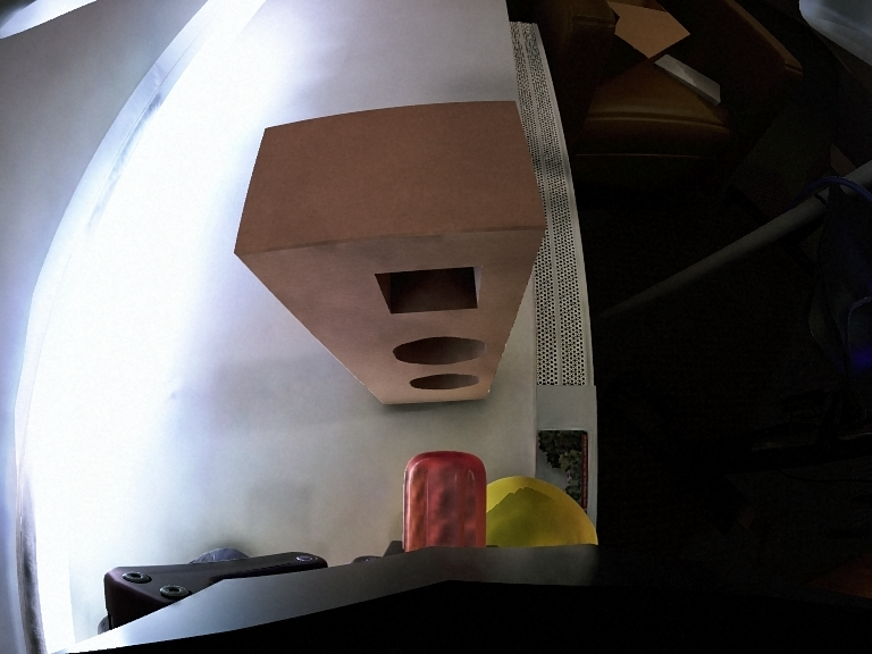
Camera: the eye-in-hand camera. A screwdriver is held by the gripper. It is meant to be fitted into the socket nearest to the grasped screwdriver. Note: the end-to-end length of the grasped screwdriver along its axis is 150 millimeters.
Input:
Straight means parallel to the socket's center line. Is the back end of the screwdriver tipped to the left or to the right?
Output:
left
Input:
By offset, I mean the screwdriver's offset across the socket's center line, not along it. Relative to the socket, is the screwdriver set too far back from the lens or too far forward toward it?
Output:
Too far back from the lens, 6.1 mm.
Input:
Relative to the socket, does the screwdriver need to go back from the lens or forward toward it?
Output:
Forward toward the lens, 6.1 mm.
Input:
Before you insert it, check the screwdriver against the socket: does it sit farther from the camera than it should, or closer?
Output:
Farther
